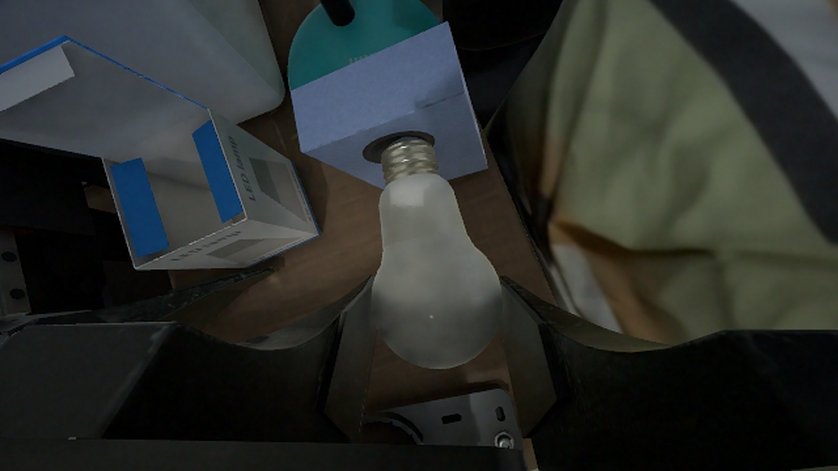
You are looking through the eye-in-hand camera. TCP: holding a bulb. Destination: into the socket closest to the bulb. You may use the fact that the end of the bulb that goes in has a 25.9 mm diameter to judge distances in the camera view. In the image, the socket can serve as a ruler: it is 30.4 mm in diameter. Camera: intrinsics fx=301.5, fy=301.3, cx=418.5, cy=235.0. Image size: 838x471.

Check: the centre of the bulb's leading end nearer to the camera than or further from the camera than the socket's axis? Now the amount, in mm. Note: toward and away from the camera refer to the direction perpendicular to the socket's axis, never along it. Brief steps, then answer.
Leading end at (404, 140), socket at (399, 149)
Gap along the axis ≈ 1.9 mm
Pushed straight in, it lands at (403, 137)
Its miss has a component of 10.6 px nearer to the camera
Scale that way ≈ 0.84 px/mm
Offset = 10.6 / 0.84 = 12.6 mm
Answer: 12.6 mm nearer
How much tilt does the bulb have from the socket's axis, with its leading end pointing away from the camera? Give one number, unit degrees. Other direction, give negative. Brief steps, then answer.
If it were straight, the bulb would be seen about 66° from end-on
It's seen about 65° from end-on
Its tail end leans 66 - 65 = 1° nearer to the camera, so its leading end points further from the camera
Answer: 1
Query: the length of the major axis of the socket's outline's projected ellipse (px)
59
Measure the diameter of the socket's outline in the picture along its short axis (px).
24
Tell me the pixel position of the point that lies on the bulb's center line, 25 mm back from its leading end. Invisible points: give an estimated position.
(414, 191)
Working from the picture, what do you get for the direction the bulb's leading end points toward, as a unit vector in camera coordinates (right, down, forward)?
[-0.19, -0.97, 0.13]
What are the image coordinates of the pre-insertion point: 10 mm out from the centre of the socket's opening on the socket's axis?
(403, 167)
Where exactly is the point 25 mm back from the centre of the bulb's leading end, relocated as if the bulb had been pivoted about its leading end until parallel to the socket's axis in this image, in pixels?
(415, 191)
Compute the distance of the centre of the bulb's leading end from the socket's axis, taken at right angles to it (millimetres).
13.2
